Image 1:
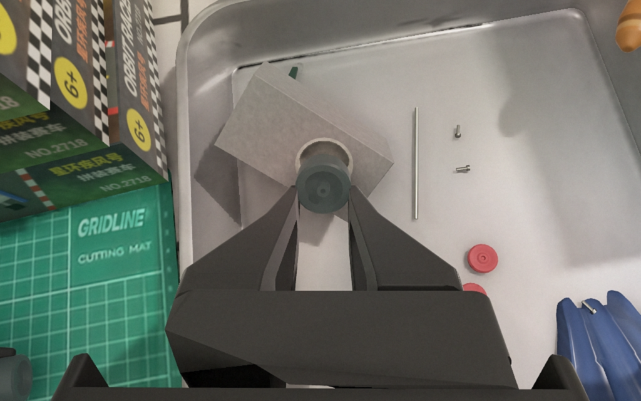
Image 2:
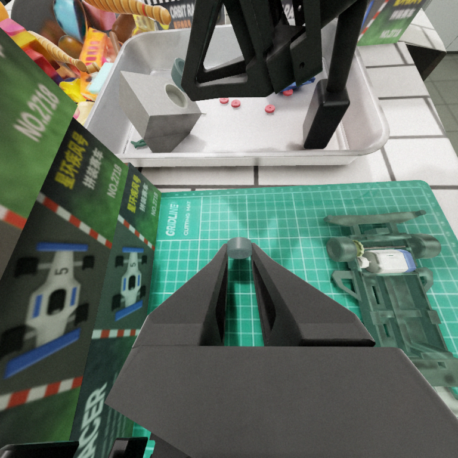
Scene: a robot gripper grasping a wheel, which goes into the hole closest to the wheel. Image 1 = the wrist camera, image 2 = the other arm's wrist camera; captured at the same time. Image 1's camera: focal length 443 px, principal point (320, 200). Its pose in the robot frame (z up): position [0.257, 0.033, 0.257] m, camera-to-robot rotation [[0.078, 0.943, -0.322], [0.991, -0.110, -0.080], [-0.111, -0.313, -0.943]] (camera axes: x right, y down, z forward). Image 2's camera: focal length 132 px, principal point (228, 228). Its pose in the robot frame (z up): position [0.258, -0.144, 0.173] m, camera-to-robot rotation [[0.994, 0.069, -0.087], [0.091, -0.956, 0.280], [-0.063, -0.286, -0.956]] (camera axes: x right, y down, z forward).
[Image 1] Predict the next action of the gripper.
It's lined up and straight, so slide it straight in.
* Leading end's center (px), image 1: (323, 178)
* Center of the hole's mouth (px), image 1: (324, 165)
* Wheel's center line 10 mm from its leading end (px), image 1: (323, 188)
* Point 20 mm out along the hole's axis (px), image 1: (323, 184)
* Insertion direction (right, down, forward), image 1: [0.02, -0.44, 0.90]
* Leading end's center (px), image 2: (182, 82)
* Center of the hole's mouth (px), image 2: (176, 96)
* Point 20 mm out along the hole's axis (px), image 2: (184, 76)
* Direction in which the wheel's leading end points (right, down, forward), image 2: [-0.63, 0.17, 0.75]
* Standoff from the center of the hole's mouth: 14.2 mm
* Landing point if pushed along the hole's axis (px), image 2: (176, 96)
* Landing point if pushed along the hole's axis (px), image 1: (324, 165)
